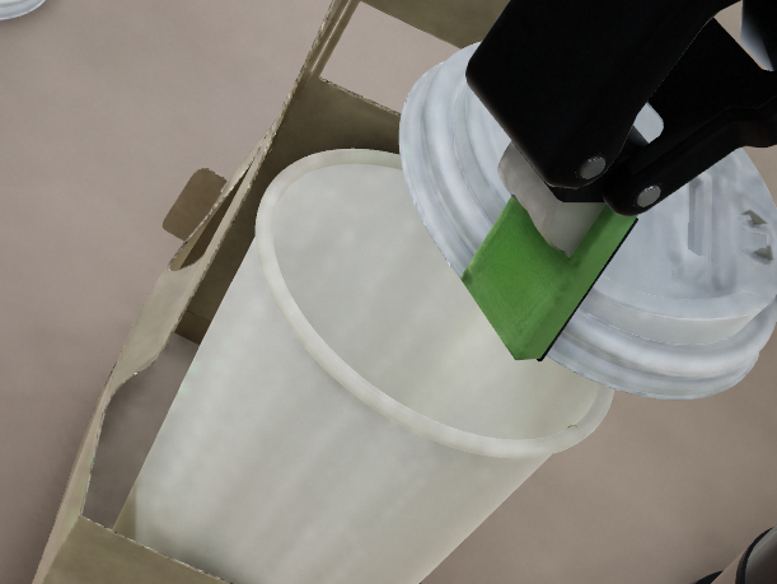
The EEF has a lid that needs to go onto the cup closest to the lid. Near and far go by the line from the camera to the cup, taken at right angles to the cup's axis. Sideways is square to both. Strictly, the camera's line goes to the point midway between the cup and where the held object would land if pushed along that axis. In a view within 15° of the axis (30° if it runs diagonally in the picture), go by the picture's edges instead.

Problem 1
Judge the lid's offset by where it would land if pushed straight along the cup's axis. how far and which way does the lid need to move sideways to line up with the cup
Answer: 15.6 mm left
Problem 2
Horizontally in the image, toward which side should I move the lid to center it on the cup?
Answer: The left.
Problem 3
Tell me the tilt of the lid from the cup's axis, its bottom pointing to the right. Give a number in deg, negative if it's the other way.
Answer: -4
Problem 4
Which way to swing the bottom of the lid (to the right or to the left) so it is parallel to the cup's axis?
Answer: right
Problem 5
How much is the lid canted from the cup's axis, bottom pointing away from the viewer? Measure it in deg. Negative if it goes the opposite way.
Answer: 3
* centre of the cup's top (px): x=444, y=287
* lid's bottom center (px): x=586, y=218
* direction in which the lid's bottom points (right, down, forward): [-0.47, 0.61, 0.64]
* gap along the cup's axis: 33.1 mm
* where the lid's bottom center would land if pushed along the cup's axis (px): x=508, y=319
